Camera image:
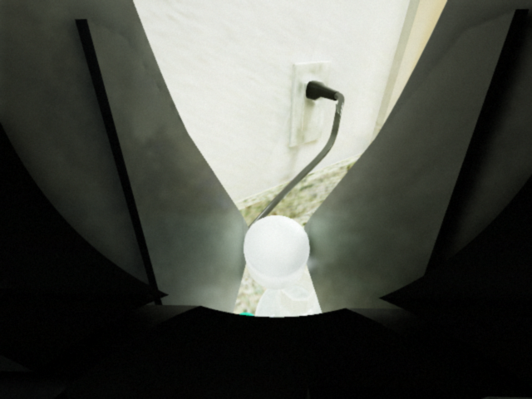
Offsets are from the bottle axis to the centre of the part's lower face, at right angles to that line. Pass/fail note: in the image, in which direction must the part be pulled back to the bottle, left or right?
Right
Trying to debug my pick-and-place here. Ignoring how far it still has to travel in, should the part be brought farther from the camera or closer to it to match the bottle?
Farther
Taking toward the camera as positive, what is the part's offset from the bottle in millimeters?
12.1 mm
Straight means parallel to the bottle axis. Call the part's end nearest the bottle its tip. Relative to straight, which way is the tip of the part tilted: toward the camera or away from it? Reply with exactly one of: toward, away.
away
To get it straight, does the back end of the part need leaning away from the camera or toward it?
Away from the camera
